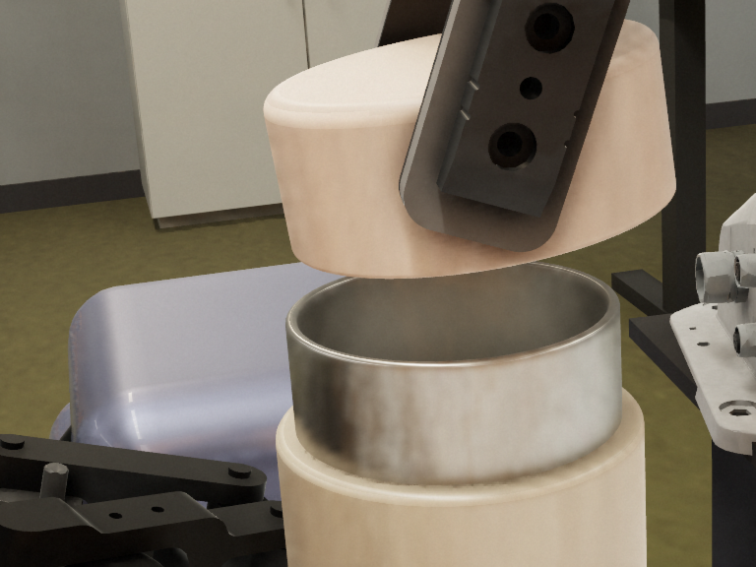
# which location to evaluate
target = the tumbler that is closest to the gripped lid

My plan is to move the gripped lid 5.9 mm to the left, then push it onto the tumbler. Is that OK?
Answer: No. Tilt the gripped lid's rear end 6 degrees to the right, pivoting on its bottom. Then make that move, and guide it straight on.
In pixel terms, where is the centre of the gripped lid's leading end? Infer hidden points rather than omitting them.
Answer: (481, 213)
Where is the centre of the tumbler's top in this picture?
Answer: (451, 304)
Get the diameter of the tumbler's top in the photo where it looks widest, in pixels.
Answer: 336 px
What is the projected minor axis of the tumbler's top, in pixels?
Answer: 106 px
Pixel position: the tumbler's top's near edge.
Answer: (452, 364)
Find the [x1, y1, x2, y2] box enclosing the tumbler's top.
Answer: [284, 256, 619, 364]
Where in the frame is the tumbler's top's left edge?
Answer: (284, 313)
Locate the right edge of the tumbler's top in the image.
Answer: (620, 295)
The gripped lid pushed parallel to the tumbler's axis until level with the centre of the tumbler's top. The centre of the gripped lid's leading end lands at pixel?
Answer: (486, 302)
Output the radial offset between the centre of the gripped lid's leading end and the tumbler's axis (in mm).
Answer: 5.9 mm
